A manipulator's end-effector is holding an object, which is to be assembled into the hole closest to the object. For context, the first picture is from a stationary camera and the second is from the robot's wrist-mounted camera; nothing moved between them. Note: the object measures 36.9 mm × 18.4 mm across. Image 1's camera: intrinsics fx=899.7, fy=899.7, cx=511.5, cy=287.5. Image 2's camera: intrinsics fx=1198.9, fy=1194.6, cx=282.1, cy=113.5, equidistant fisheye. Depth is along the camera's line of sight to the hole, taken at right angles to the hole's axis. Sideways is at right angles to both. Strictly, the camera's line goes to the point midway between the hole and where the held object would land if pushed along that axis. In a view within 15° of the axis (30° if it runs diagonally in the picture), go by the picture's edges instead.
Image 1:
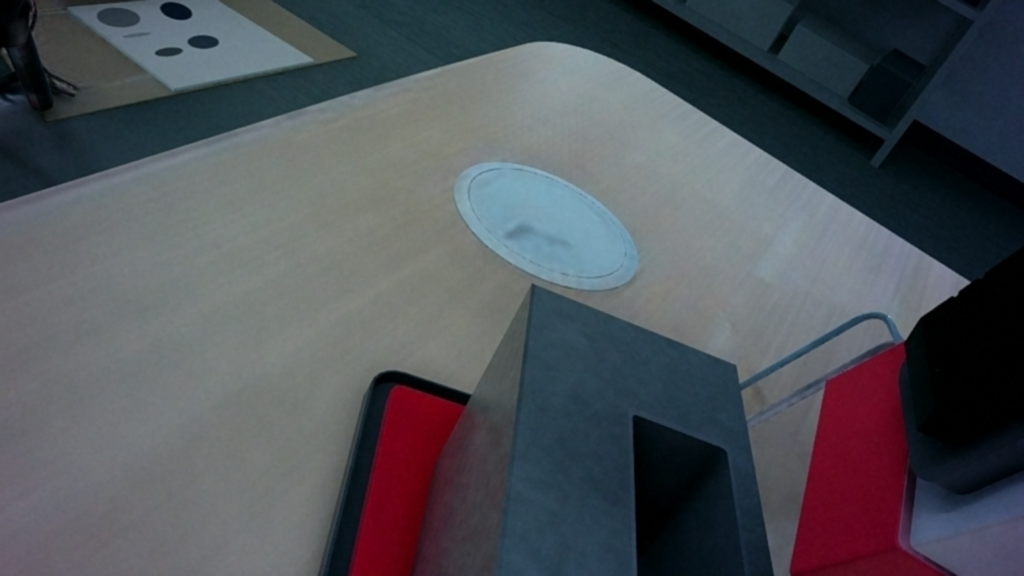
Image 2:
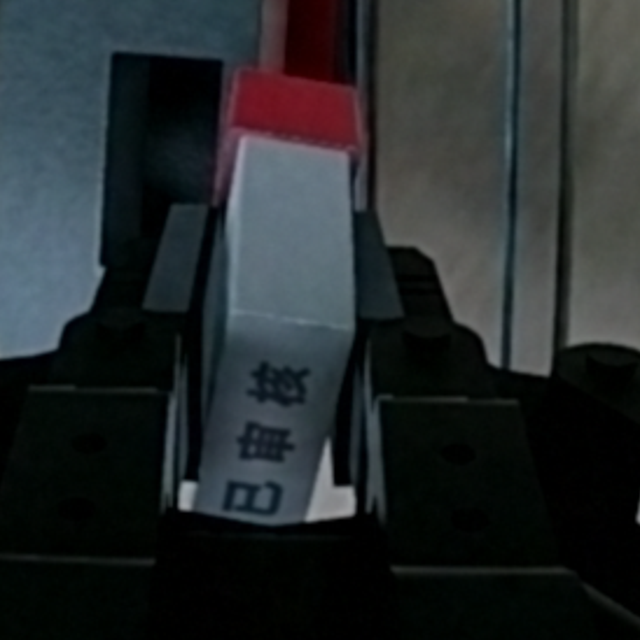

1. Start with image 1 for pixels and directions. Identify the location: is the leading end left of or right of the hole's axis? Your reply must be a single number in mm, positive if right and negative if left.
+18
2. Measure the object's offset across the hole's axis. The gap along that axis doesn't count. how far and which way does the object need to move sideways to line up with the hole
18 mm left
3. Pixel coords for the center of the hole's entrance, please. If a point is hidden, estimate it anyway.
(687, 511)
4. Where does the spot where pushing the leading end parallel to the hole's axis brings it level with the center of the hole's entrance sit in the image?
(798, 553)
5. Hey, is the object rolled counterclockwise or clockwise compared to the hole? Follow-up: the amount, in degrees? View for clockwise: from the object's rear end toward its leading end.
clockwise, 7°
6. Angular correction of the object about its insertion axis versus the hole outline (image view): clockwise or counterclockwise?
counterclockwise
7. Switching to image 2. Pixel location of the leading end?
(275, 182)
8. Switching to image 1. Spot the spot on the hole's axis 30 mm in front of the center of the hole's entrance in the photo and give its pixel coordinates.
(786, 391)
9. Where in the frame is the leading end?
(853, 497)
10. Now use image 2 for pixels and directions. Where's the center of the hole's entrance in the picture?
(159, 164)
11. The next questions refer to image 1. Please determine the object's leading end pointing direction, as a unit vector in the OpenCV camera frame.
[-0.40, 0.43, 0.81]
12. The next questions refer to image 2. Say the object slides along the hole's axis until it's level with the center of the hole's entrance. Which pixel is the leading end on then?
(283, 175)
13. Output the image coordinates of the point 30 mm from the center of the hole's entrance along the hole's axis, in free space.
(124, 177)
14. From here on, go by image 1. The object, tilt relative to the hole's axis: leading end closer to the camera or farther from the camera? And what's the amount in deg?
farther, 16°
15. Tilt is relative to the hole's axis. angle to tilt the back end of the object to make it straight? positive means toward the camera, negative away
-16°
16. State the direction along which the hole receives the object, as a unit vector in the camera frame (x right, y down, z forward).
[-0.39, 0.74, 0.56]
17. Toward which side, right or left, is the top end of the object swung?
right
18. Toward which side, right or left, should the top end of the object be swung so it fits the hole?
left
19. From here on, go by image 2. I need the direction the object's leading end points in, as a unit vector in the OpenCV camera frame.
[0.01, -0.40, 0.91]
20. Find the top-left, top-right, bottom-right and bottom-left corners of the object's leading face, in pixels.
(237, 66), (356, 87), (310, 288), (201, 271)
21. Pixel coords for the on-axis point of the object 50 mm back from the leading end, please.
(268, 369)
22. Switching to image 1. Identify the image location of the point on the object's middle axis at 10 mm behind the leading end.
(899, 481)
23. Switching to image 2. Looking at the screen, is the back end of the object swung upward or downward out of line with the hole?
downward
